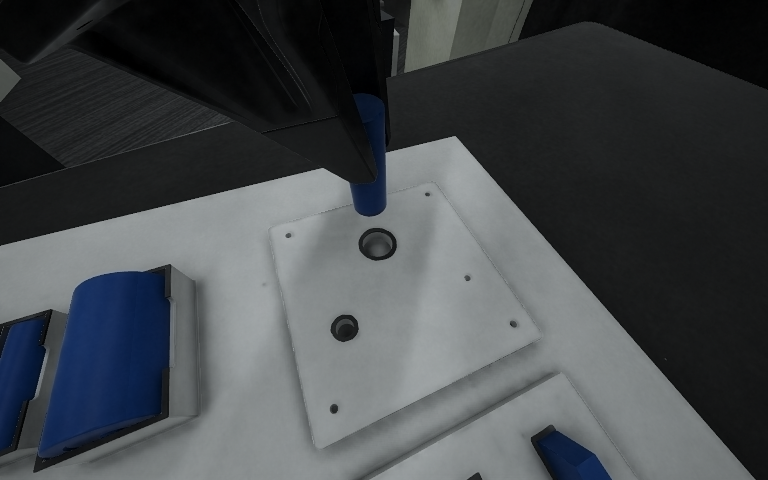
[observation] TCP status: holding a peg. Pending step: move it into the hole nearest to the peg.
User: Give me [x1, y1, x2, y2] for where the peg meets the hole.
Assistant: [220, 90, 470, 340]
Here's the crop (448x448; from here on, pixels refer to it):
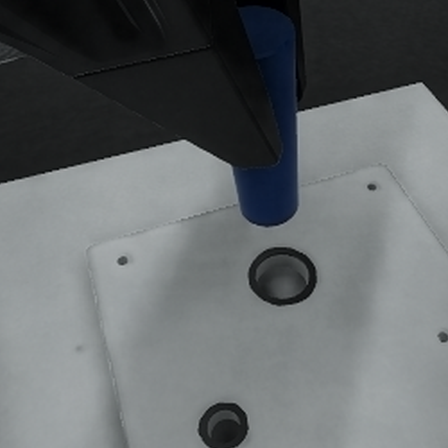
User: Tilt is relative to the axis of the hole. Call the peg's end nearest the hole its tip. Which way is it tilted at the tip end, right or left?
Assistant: right
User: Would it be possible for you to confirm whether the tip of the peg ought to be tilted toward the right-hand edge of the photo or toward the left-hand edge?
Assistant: It ought to be tilted toward the left-hand edge.
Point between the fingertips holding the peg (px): [271, 126]
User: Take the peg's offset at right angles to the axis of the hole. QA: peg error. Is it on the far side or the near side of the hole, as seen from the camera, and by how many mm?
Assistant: Far side, 5.0 mm
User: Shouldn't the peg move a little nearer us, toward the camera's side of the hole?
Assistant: Yes
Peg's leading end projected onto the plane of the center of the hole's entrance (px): [269, 261]
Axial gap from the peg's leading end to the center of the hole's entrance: 28.4 mm
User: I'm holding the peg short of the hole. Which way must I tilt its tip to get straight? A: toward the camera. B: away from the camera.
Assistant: A
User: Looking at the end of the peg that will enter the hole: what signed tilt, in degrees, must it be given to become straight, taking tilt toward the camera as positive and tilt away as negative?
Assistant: 2°
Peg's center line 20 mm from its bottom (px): [263, 150]
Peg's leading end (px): [269, 204]
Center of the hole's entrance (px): [282, 275]
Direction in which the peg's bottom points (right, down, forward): [0.03, 0.51, 0.86]
